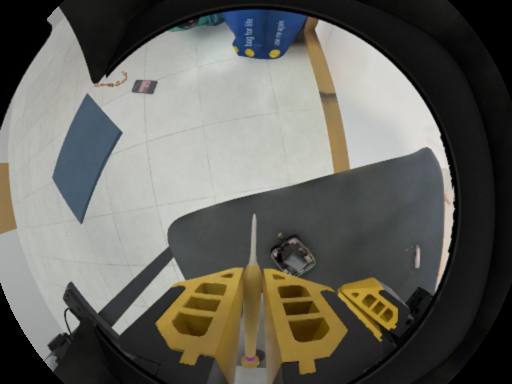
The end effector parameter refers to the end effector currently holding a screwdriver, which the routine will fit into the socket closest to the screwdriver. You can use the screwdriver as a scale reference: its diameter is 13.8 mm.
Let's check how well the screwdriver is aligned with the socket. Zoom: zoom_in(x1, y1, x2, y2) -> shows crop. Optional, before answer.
zoom_in(200, 284, 300, 384)
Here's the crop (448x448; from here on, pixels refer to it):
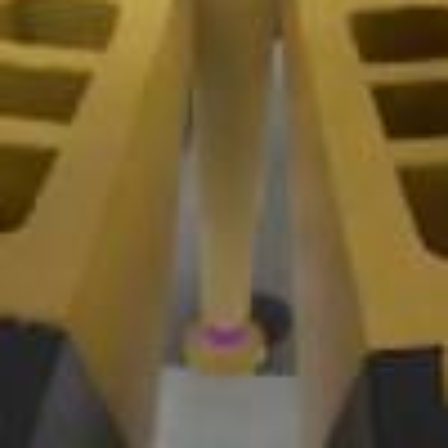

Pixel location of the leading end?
(224, 351)

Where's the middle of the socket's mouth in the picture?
(252, 321)

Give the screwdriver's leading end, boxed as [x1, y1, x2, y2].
[184, 320, 264, 382]

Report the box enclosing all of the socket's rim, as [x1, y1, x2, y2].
[213, 292, 292, 352]

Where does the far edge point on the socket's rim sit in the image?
(243, 294)

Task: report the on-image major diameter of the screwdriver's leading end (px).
80

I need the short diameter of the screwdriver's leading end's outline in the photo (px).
61

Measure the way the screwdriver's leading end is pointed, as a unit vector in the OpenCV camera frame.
[-0.03, 0.98, 0.19]

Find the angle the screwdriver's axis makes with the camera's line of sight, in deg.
27

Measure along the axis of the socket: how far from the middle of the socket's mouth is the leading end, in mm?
3.4 mm

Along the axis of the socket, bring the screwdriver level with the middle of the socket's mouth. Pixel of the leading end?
(227, 359)

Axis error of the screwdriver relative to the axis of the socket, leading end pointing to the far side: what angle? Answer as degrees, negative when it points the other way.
6

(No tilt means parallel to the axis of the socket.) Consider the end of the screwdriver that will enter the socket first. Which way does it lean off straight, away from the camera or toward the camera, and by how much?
Away from the camera, 6°

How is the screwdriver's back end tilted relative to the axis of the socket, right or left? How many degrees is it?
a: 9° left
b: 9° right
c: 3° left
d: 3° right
b

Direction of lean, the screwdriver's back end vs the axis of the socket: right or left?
right

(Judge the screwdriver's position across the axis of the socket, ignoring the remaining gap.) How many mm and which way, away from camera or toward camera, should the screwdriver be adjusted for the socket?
7.5 mm away from the camera.

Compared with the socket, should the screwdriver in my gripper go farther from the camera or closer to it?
It should go farther from the camera.
